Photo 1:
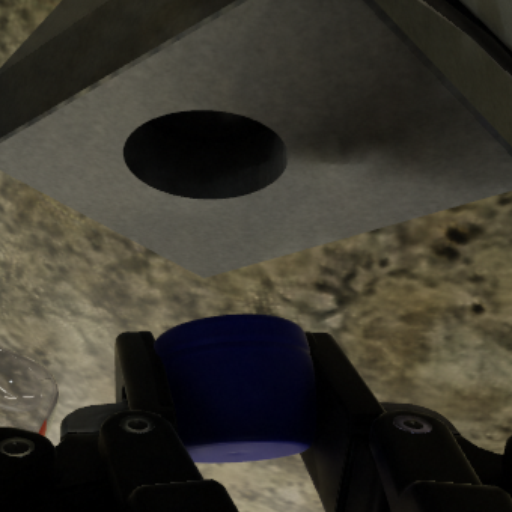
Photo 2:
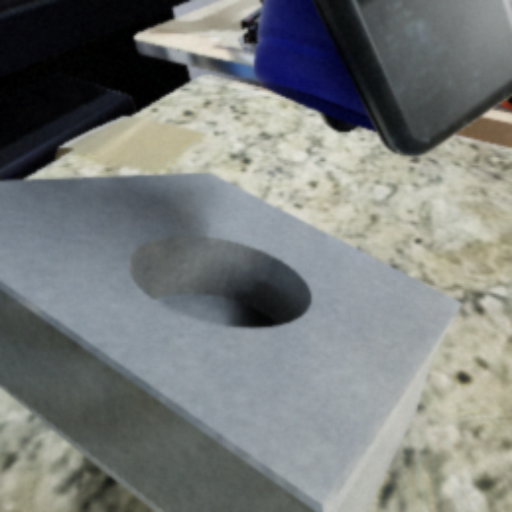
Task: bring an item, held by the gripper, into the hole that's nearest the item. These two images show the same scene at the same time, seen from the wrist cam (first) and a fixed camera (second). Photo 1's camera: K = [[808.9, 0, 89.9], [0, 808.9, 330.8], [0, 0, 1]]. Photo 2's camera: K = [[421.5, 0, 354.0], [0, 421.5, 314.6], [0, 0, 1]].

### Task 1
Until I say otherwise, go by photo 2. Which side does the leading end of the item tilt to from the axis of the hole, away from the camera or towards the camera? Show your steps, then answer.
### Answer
If it were straight, the item would be seen about 86° from end-on
It's seen about 95° from end-on
Its tail end leans 95 - 86 = 9° away from the camera, so its leading end points towards the camera
Answer: Towards
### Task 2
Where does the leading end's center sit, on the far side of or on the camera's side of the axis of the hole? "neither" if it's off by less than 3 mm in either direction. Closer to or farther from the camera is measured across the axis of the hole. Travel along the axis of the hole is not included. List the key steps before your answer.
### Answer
Photo 2: leading end at [335, 112], hole at [227, 276]
Photo 1: leading end at [227, 335], hole at [204, 158]
Let g be the gap along the axis, d the offset away from photo 2's camera, and s the offset to the right in photo 2
s ≈ 11.0 mm
In photo 2 it looks 32.5 mm out along the axis: 0.88 g + 0.46 d - 0.04 s = 32.5
In photo 1 it looks 7.2 mm across the axis (right is positive): 0.96 d - 0.29 s = 7.2
Solving: g = 31.8 mm, d = 10.8 mm
Answer: Far side
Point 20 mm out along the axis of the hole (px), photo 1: [197, 251]
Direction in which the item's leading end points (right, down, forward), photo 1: [-0.04, -0.95, 0.30]
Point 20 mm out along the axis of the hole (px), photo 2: [251, 169]
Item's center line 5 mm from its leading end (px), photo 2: [344, 82]
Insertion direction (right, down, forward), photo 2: [-0.33, 0.82, 0.46]
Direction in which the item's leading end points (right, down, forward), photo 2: [-0.31, 0.89, 0.32]
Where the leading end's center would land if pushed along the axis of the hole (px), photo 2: [288, 267]
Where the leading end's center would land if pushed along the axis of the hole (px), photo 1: [236, 195]
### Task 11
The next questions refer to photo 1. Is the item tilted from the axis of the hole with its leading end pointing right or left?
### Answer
Left
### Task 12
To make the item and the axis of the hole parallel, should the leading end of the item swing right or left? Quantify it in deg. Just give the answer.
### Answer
Right, 9 degrees
